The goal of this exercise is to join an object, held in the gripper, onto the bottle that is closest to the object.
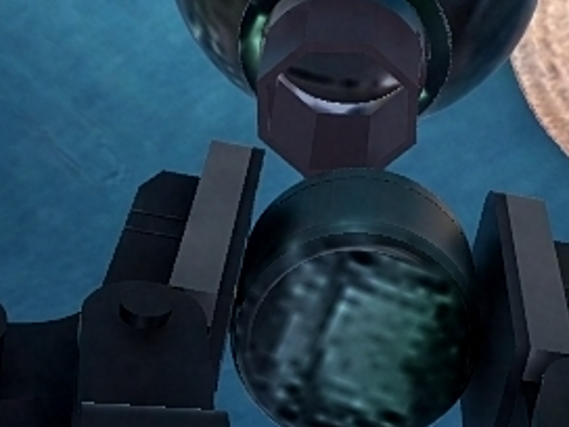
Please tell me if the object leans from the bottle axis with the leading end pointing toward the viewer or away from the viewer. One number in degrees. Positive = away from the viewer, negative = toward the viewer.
13
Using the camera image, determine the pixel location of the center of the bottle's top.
(337, 113)
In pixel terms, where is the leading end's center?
(357, 273)
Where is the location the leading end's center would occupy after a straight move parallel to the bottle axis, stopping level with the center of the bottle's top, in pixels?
(368, 150)
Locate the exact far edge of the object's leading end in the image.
(347, 376)
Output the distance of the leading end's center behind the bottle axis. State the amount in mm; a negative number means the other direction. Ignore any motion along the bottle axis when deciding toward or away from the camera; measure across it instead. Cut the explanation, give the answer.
5.7
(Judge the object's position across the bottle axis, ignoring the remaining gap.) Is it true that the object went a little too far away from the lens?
Yes
